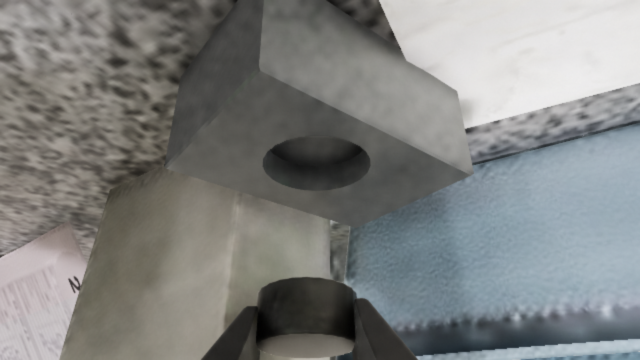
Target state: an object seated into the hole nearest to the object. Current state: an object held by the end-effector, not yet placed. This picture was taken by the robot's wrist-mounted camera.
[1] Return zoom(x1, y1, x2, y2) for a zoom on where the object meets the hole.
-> zoom(180, 70, 470, 360)
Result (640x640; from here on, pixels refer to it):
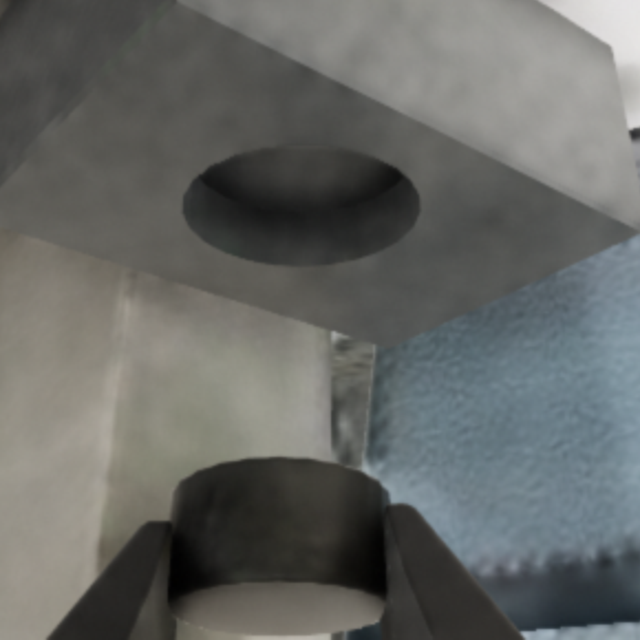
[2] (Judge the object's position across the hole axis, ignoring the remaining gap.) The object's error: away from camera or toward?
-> Away from the camera.
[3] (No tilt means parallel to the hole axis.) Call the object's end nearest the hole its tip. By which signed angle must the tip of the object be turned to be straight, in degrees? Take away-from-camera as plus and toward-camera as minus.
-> -5°
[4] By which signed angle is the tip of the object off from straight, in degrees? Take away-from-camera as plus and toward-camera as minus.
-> +5°
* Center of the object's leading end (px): (280, 495)
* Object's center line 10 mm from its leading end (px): (279, 583)
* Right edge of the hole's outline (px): (420, 212)
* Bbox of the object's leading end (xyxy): [170, 453, 390, 530]
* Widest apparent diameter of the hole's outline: 238 px
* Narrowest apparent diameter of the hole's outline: 122 px
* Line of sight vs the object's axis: 70 degrees
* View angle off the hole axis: 59 degrees
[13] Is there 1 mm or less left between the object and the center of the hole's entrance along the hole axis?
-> No
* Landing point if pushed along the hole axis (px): (281, 276)
